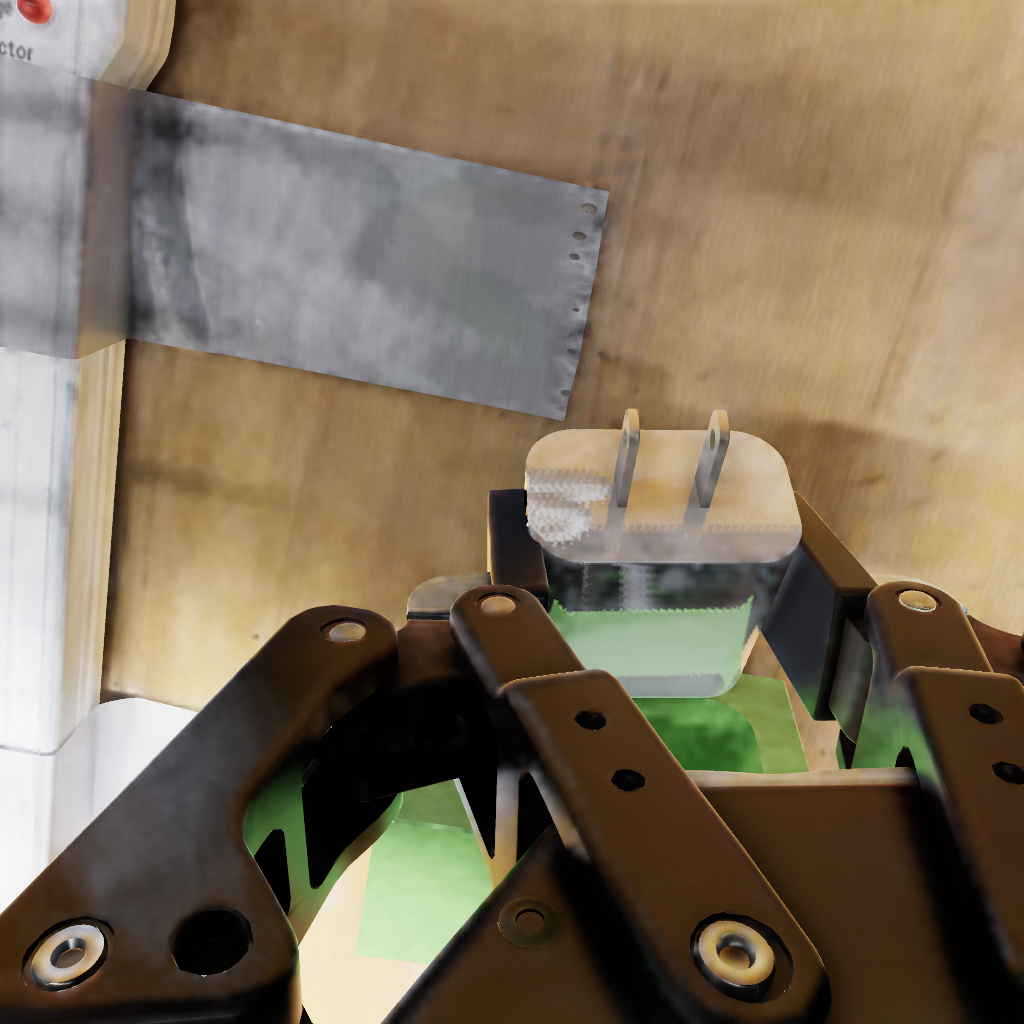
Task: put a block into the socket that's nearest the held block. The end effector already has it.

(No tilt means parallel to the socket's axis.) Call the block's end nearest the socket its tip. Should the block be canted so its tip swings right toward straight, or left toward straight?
Left
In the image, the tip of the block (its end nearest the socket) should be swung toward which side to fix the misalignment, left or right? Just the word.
left
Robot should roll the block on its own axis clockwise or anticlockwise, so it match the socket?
clockwise
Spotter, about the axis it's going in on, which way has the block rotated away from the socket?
Counterclockwise
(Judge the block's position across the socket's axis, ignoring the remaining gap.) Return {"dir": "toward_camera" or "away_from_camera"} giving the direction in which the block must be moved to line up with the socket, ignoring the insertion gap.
{"dir": "toward_camera"}
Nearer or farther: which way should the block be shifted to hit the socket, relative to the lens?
Nearer
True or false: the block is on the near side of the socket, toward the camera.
False
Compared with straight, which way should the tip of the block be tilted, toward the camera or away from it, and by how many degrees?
Toward the camera, 19°
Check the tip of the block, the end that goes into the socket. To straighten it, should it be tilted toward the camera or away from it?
Toward the camera
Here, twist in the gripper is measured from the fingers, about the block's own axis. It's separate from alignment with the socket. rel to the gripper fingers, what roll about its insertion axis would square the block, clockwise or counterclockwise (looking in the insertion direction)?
counterclockwise
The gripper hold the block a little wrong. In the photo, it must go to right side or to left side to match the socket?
Right side
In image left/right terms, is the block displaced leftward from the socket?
Yes
